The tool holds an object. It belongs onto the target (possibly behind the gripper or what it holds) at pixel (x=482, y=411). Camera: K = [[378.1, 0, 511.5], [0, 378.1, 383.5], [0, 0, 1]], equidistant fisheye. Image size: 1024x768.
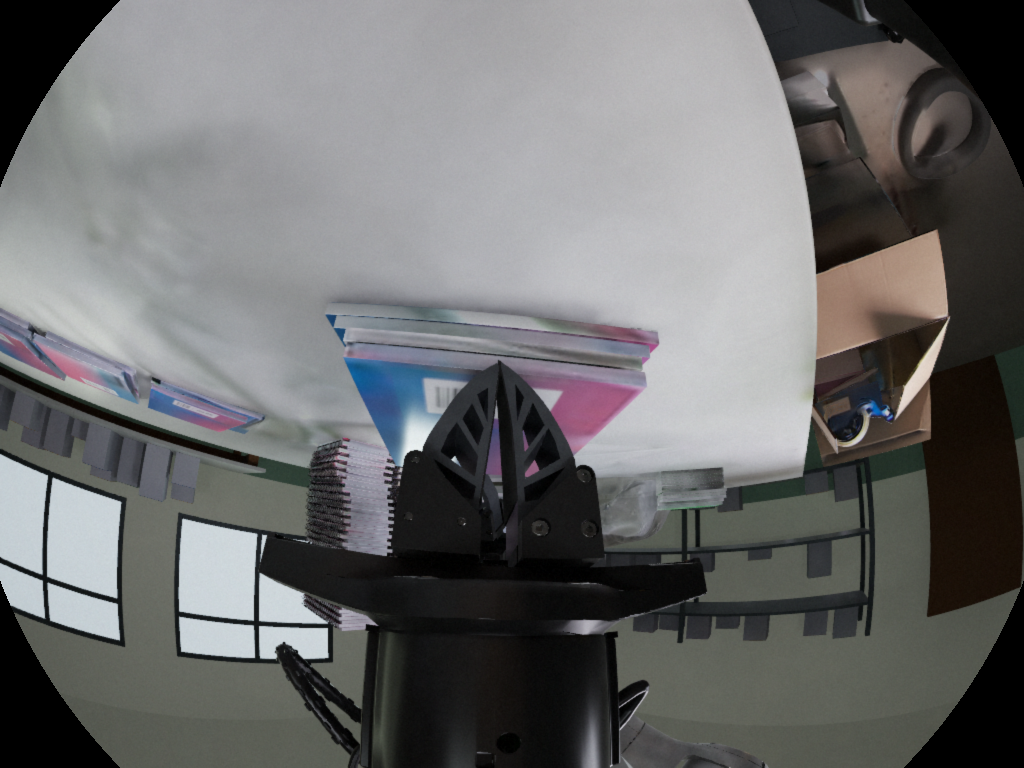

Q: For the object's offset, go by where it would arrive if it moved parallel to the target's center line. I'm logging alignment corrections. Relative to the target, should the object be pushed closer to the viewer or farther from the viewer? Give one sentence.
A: It should be pushed farther from the viewer.
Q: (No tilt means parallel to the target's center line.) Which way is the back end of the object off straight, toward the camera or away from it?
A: Toward the camera, by 6°.
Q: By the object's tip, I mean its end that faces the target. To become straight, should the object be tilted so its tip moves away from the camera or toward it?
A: It should be tilted so its tip moves toward the camera.
